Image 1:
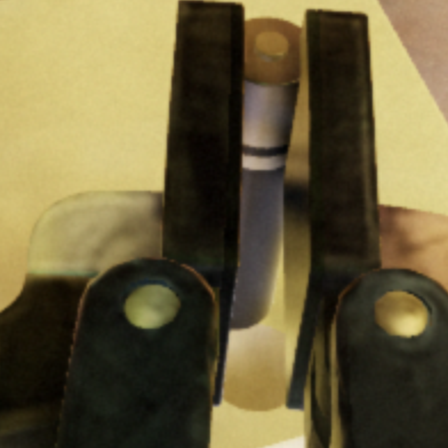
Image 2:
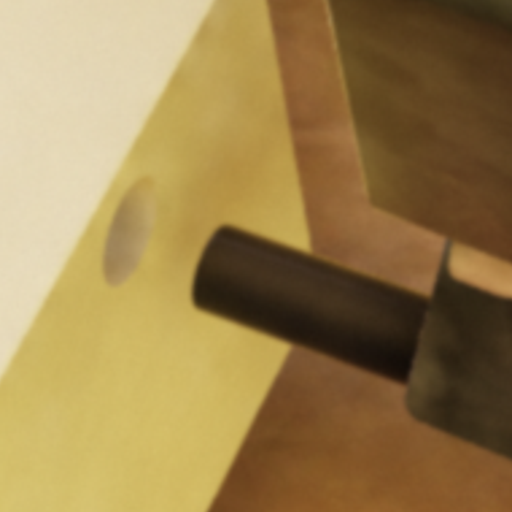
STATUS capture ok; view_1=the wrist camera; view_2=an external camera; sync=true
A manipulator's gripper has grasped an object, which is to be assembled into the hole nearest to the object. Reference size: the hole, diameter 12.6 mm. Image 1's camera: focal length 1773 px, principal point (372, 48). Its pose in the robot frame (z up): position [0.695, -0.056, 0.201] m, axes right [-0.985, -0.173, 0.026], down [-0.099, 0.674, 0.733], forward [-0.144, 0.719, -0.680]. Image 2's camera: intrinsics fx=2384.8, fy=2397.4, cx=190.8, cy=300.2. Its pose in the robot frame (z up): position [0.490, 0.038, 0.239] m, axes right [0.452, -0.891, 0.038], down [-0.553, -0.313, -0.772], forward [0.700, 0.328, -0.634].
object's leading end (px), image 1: (231, 298)
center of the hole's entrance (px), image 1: (255, 366)
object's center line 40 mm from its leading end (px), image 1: (267, 71)
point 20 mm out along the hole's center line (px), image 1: (277, 272)
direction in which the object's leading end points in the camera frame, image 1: [-0.15, 0.70, 0.70]
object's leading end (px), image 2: (208, 265)
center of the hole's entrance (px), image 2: (130, 231)
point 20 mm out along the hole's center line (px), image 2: (296, 289)
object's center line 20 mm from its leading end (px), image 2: (375, 325)
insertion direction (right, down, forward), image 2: [-0.89, -0.31, 0.33]
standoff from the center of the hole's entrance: 0.0078 m
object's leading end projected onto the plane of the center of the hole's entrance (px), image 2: (146, 243)
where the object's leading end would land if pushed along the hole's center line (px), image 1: (224, 334)
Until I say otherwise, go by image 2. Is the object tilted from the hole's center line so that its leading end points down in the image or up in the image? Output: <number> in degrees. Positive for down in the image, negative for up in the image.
-1
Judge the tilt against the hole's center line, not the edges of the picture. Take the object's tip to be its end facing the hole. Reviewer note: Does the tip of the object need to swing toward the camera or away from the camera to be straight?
The tip needs to swing 2° away from the camera.
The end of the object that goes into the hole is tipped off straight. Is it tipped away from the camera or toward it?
toward
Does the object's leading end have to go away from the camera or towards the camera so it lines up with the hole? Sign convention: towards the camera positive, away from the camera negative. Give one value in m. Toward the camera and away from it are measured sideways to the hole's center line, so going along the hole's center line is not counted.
0.0059
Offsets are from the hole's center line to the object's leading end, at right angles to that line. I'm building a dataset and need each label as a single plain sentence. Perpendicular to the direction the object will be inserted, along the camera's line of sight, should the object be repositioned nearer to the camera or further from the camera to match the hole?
It should be repositioned nearer to the camera.
